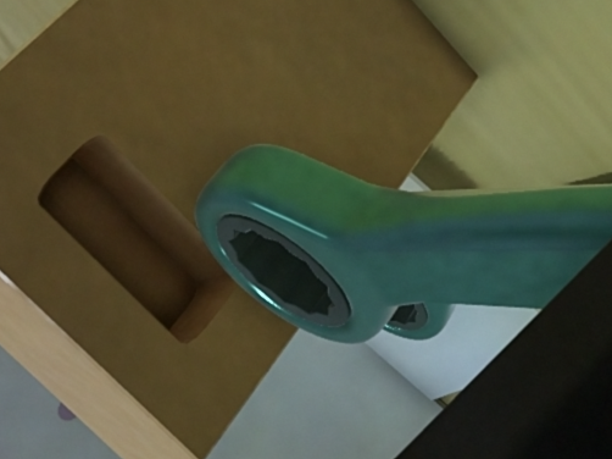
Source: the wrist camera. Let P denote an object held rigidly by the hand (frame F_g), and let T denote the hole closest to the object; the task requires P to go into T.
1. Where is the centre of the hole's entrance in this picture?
(142, 238)

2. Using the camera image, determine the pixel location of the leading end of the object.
(242, 244)

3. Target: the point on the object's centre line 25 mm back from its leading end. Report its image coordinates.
(367, 246)

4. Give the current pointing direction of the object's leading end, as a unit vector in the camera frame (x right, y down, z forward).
[-0.65, 0.15, 0.74]

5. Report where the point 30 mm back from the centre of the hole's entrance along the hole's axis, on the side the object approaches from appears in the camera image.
(244, 204)

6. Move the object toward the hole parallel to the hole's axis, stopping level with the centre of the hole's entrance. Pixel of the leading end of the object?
(153, 270)

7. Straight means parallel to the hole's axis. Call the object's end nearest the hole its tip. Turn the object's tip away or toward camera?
away

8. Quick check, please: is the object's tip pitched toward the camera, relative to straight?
Yes

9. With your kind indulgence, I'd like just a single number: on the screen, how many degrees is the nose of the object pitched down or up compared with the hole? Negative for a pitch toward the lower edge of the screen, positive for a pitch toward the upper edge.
+8.7°

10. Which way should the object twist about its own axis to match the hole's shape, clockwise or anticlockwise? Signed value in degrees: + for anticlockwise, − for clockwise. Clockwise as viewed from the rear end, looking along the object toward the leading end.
-1.1
